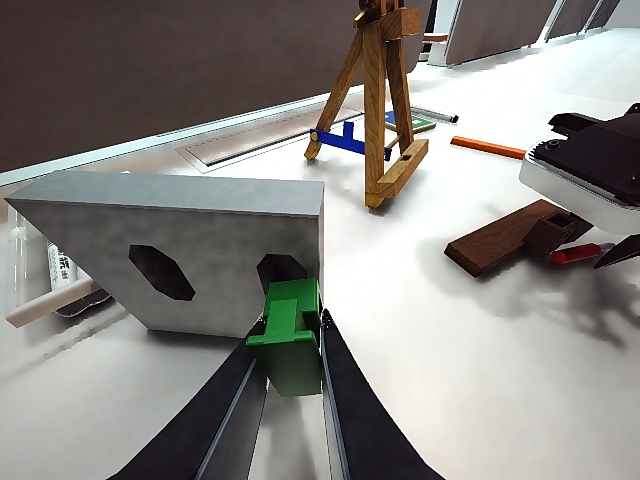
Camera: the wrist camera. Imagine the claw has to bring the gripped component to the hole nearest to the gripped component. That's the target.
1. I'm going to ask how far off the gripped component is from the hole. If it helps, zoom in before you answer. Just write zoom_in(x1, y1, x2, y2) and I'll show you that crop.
zoom_in(200, 210, 420, 430)
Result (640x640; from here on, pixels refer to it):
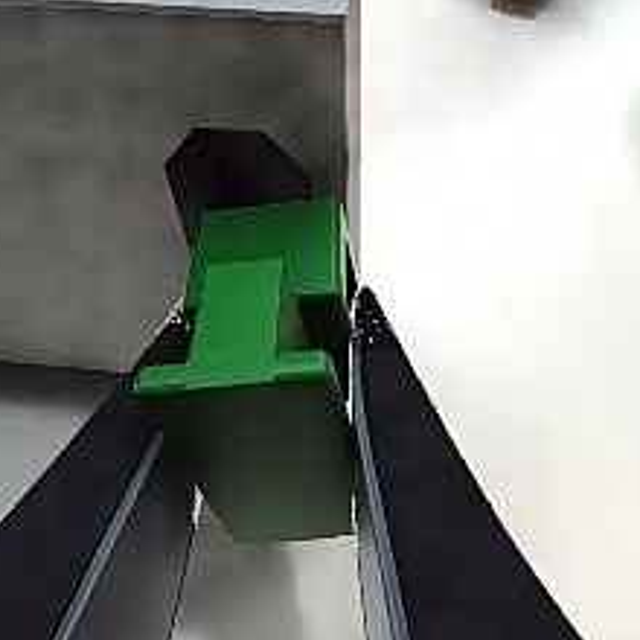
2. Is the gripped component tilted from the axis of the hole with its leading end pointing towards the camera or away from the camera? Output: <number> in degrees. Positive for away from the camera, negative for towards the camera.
+7.1
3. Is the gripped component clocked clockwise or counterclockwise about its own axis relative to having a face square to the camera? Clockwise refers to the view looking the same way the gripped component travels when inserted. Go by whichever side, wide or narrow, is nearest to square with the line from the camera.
Counterclockwise
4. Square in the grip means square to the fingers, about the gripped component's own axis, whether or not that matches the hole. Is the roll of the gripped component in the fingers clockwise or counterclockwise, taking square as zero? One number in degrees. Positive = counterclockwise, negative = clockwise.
+7.6
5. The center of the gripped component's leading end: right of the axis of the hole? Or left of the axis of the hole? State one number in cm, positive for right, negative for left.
+0.8
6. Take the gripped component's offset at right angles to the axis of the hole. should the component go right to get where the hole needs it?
no
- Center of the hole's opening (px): [246, 219]
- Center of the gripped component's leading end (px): [286, 256]
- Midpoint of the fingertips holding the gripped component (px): [283, 321]
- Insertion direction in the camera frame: [0.10, -0.69, 0.72]
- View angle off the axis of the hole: 56.4°
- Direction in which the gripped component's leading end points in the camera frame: [-0.02, -0.62, 0.79]
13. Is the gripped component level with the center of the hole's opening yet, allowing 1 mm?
No
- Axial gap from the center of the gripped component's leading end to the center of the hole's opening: 0.6 cm
